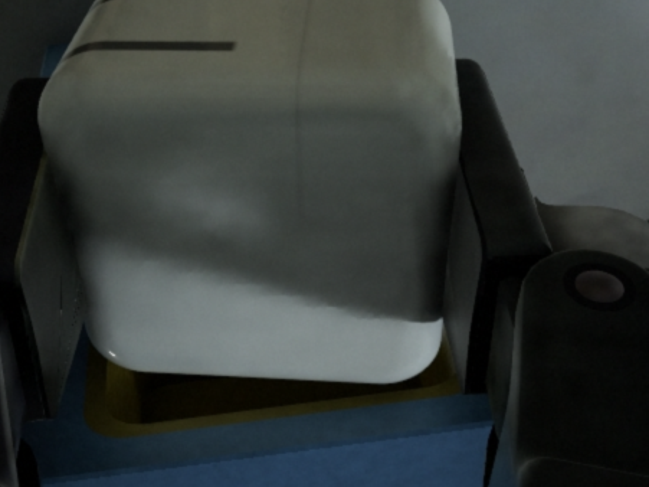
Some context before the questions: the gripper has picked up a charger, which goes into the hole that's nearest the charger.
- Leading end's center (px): (270, 314)
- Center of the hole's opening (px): (274, 321)
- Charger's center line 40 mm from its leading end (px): (254, 57)
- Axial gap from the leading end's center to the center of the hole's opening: 3.1 mm
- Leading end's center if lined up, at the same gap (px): (272, 305)
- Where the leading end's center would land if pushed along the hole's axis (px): (272, 330)
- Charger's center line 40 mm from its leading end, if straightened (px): (241, 57)
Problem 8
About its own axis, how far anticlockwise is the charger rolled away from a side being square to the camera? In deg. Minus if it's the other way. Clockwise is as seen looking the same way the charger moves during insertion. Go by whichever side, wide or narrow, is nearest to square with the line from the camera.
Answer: -8.3
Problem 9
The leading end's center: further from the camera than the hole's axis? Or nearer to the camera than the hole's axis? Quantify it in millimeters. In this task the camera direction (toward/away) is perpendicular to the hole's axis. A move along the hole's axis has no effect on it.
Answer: Nearer, 1.7 mm
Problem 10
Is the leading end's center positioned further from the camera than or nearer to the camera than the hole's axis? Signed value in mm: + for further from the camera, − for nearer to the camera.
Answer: -1.7
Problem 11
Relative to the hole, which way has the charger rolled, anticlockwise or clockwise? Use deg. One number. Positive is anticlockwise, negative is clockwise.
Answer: -11.6
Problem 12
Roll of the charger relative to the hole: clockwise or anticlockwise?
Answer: Clockwise
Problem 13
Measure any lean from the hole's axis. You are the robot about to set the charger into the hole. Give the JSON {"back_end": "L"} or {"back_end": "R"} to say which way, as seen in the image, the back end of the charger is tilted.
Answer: {"back_end": "R"}
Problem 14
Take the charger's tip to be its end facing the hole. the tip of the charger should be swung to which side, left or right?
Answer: right
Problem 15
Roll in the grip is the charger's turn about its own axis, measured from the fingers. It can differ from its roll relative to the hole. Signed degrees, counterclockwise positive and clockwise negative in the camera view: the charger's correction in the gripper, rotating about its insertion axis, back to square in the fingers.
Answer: 8.2°
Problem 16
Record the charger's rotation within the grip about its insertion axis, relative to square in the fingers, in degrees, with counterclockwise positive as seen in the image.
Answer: -8.2°
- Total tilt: 2.1°
